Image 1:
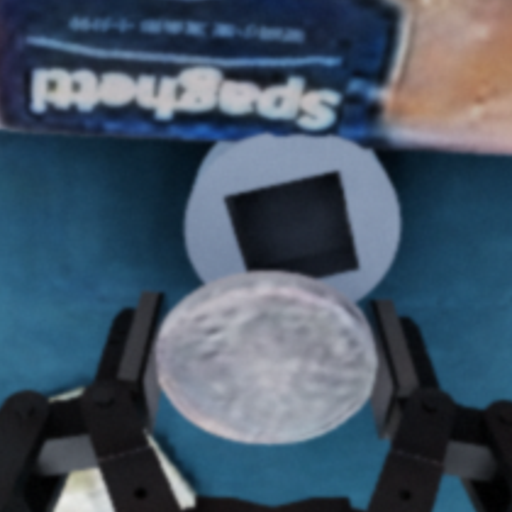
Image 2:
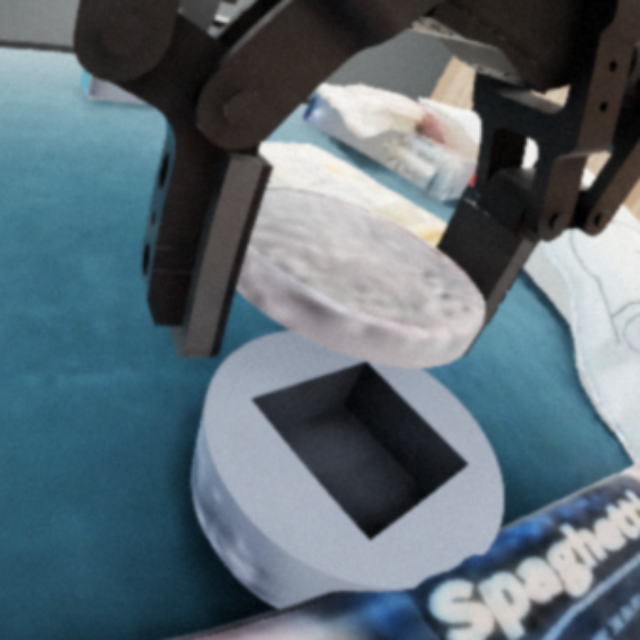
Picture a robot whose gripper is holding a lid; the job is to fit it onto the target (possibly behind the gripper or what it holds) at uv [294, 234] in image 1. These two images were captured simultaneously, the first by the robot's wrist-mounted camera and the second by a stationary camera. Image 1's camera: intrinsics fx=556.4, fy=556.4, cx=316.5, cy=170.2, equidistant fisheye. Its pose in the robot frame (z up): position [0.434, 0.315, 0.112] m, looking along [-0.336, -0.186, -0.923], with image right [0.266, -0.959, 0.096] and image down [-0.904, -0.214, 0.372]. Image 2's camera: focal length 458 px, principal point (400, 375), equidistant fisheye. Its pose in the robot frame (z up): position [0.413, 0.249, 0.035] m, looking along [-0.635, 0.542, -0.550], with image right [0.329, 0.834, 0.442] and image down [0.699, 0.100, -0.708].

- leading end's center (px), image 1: (265, 359)
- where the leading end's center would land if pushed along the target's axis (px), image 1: (264, 331)
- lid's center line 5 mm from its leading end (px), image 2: (358, 253)

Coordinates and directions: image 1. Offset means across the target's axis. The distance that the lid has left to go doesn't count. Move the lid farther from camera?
No

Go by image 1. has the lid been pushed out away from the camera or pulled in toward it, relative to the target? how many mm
pushed out away from the camera, 32.6 mm
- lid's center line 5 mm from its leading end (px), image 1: (265, 372)
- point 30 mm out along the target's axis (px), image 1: (302, 298)
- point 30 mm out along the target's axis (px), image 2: (452, 303)
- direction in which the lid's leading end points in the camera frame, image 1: [-0.08, -0.39, 0.92]

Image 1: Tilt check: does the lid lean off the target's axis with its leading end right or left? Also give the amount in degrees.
right, 1°
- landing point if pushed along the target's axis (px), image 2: (327, 319)
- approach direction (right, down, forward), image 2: [-0.44, 0.71, 0.55]
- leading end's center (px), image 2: (349, 273)

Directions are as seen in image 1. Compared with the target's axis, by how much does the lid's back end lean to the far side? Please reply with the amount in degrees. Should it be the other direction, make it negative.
+1

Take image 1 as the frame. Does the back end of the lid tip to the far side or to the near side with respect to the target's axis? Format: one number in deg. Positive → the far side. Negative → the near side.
+1
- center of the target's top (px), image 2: (368, 435)
